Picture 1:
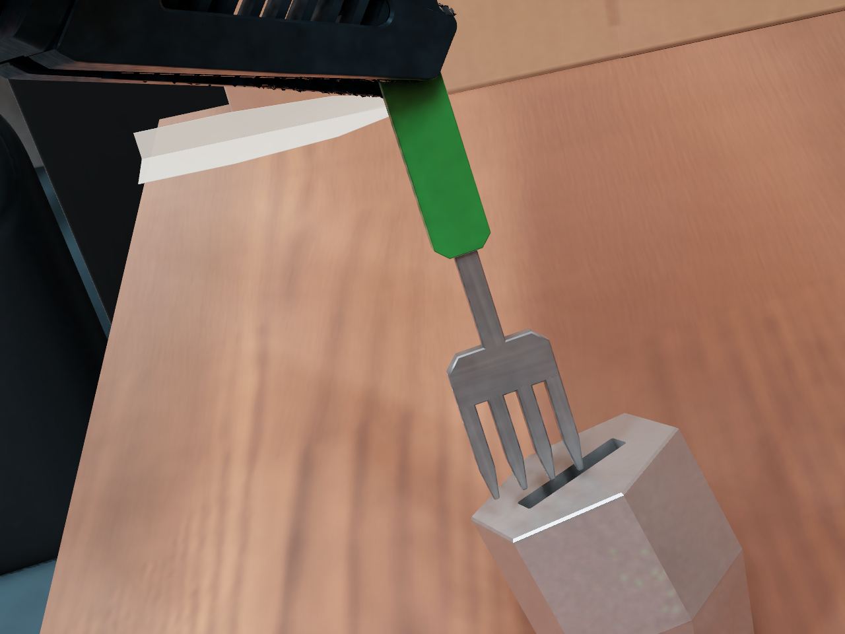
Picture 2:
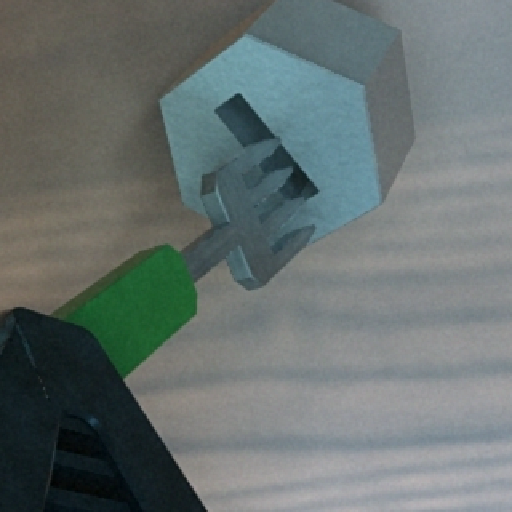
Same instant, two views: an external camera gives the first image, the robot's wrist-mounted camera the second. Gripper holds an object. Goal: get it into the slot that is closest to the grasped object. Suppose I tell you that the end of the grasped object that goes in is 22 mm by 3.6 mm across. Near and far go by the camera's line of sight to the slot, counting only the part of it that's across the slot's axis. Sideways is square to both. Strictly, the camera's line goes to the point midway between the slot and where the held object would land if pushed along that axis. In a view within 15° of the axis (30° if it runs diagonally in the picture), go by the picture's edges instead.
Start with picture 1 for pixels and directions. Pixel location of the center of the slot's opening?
(571, 472)

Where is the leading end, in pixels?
(537, 482)

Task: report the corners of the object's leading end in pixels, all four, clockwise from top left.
(490, 495), (581, 464), (585, 469), (493, 501)

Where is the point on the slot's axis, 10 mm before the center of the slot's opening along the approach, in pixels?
(549, 433)

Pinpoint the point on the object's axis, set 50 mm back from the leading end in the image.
(467, 260)

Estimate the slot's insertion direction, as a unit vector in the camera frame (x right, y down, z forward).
[0.48, 0.85, 0.22]

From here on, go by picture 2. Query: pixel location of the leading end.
(290, 185)

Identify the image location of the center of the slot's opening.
(266, 150)

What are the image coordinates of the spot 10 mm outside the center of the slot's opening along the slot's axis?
(250, 173)

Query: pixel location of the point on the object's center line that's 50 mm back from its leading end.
(180, 272)

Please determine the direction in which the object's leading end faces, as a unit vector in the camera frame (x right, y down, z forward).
[0.49, -0.26, 0.83]

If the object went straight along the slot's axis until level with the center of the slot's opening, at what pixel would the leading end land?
(294, 178)

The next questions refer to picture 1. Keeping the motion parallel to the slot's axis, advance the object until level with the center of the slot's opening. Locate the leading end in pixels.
(544, 493)

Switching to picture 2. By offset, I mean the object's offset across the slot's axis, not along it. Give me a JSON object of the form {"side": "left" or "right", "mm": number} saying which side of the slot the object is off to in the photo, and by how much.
{"side": "right", "mm": 7.7}

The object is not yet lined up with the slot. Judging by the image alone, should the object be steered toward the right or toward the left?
Toward the left

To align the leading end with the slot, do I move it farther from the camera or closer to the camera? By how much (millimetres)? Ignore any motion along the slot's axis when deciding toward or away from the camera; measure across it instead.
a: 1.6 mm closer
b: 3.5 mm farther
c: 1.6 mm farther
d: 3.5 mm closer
a

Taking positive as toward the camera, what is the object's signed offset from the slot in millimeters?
-1.6 mm

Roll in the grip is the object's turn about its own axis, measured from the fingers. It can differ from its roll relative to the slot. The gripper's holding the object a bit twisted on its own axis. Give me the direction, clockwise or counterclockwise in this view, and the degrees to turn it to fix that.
Counterclockwise, 20°

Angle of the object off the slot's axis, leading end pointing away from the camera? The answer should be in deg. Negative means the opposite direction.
+7

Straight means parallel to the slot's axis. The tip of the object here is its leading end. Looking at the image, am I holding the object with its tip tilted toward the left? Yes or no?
No

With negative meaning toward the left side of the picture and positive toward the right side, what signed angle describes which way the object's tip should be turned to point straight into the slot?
-8°

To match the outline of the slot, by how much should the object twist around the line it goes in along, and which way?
Anticlockwise, 14°.

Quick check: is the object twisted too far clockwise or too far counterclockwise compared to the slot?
clockwise

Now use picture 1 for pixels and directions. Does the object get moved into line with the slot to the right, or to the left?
right
